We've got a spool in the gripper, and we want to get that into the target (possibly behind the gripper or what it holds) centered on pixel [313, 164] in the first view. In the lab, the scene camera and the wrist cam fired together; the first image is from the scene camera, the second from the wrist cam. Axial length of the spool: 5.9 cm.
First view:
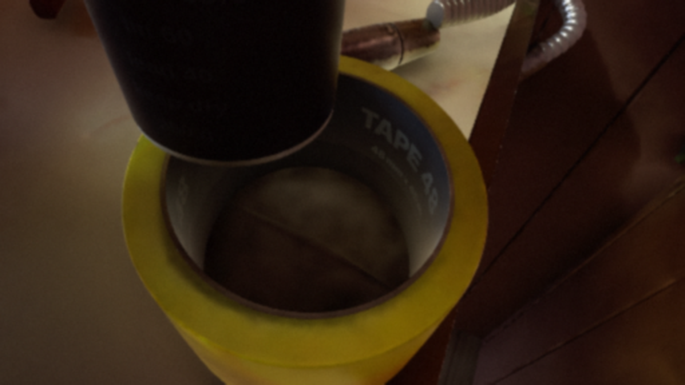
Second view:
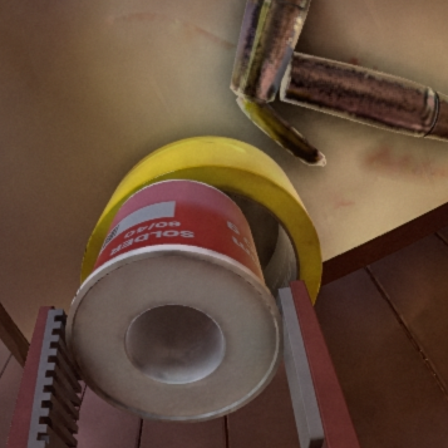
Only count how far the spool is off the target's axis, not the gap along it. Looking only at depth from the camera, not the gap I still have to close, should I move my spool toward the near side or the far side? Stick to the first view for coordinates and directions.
Toward the near side.
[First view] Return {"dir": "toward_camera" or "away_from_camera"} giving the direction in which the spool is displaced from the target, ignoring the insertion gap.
{"dir": "away_from_camera"}
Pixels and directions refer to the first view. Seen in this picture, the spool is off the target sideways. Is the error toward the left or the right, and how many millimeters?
Toward the left, 18.6 mm
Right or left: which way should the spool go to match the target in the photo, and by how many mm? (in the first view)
Right, 18.6 mm
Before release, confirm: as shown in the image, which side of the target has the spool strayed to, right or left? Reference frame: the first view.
Left
